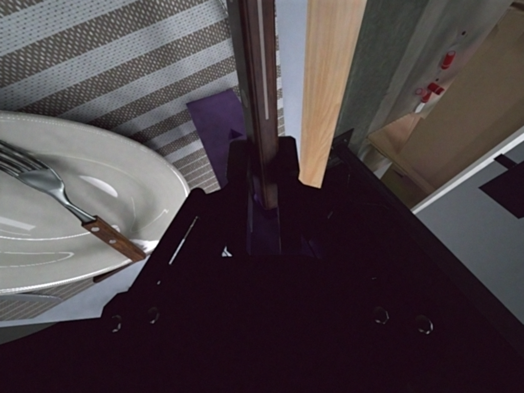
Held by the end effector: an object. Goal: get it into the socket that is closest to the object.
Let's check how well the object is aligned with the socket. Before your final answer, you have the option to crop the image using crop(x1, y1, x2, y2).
crop(190, 140, 330, 280)
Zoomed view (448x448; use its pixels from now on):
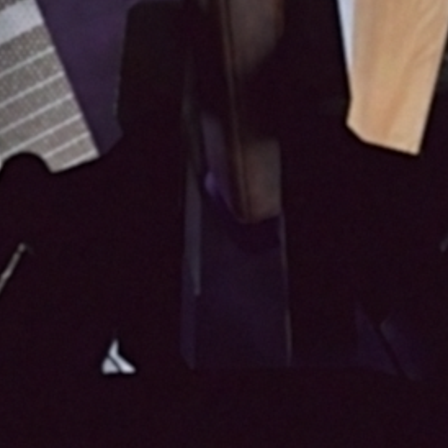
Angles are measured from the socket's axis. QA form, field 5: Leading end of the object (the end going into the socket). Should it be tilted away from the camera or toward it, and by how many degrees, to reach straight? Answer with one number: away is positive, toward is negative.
8°
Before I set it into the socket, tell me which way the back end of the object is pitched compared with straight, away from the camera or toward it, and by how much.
Away from the camera by 8°
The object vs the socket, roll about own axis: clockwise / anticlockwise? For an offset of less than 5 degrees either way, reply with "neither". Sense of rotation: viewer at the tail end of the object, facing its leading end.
neither
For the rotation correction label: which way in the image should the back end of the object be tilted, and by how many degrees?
Right, 2°
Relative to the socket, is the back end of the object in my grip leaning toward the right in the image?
No
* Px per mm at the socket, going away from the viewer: 4.9
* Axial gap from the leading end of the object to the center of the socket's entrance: 3 mm
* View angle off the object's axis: 37 degrees
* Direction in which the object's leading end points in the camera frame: [0.07, 0.61, 0.79]
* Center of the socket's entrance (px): (257,198)
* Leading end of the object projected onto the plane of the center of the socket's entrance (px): (248,200)
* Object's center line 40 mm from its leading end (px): (232,7)
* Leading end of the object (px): (248,194)
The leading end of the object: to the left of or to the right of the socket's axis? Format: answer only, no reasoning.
Left
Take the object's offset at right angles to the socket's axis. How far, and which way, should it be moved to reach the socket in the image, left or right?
2 mm right
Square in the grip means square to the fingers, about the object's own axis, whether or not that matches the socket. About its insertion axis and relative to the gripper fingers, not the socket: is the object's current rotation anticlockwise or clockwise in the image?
anticlockwise
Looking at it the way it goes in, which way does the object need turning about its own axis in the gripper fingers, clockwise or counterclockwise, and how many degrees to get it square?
24° clockwise
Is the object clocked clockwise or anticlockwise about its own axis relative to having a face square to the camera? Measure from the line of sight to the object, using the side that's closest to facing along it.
Anticlockwise
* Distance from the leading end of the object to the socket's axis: 2 mm
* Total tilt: 9 degrees
